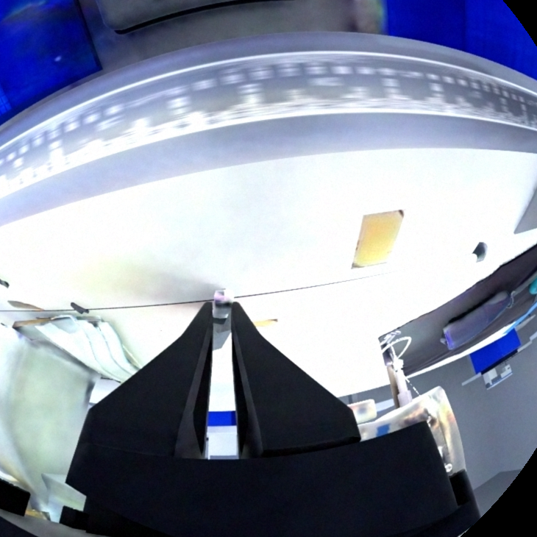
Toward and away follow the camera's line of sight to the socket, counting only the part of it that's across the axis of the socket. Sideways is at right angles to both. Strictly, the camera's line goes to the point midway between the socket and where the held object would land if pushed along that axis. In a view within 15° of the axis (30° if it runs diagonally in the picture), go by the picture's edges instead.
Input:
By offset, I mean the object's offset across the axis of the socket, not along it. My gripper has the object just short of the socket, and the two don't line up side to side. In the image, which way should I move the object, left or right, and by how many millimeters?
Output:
Right, 1.2 mm
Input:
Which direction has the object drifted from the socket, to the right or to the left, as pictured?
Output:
It has drifted to the left.
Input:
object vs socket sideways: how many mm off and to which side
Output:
1.2 mm, left
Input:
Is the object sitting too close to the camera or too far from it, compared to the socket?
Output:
Too far
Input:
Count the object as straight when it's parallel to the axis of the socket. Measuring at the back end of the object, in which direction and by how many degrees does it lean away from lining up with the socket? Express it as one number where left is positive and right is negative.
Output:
+3°
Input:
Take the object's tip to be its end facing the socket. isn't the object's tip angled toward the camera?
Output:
no
